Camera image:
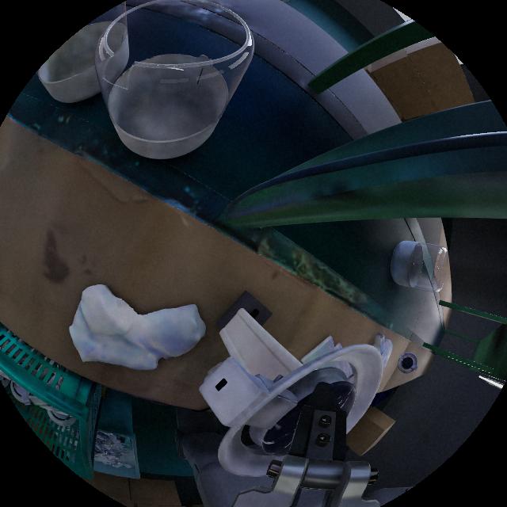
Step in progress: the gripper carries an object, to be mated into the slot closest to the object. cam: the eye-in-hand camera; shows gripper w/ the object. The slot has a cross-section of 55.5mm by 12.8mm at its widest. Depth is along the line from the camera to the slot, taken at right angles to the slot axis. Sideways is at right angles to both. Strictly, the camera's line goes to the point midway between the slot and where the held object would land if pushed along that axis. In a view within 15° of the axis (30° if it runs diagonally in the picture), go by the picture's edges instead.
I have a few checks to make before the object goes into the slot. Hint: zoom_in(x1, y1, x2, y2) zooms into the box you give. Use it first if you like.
zoom_in(190, 280, 320, 410)
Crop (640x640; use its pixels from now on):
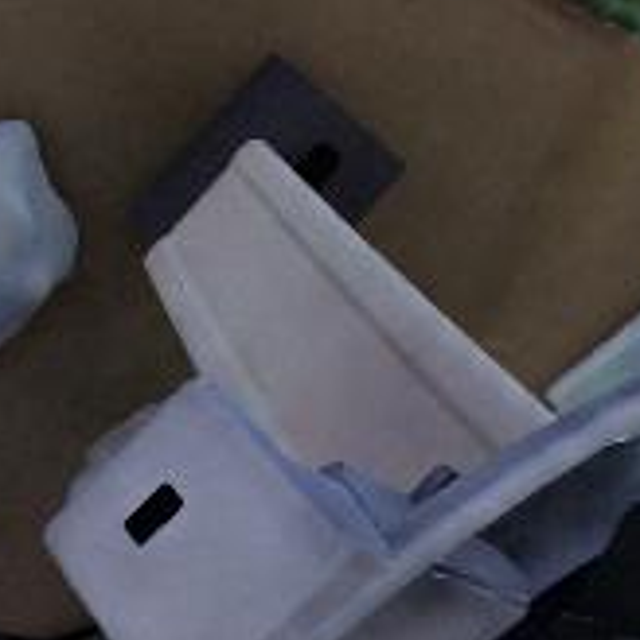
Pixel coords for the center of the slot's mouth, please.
(276, 211)
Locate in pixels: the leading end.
(207, 208)
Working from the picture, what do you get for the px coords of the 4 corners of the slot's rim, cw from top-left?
(321, 137), (346, 158), (231, 282), (204, 263)
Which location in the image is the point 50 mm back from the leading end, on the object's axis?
(261, 283)
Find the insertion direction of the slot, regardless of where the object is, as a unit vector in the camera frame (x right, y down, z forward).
[-0.41, -0.12, 0.90]
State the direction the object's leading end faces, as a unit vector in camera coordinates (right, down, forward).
[-0.37, -0.07, 0.93]
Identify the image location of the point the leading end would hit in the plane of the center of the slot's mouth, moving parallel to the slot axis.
(198, 196)
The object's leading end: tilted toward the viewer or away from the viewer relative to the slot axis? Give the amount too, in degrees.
Away, 4°
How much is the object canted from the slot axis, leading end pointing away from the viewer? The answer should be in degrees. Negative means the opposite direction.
4
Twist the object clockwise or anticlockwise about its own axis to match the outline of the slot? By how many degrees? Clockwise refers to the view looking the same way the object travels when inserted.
Clockwise, 2°
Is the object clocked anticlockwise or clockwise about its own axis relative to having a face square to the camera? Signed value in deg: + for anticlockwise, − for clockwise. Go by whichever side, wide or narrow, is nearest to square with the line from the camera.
17
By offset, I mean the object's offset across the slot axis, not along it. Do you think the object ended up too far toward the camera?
Yes
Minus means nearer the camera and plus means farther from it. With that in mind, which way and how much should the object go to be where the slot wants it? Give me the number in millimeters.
+22 mm
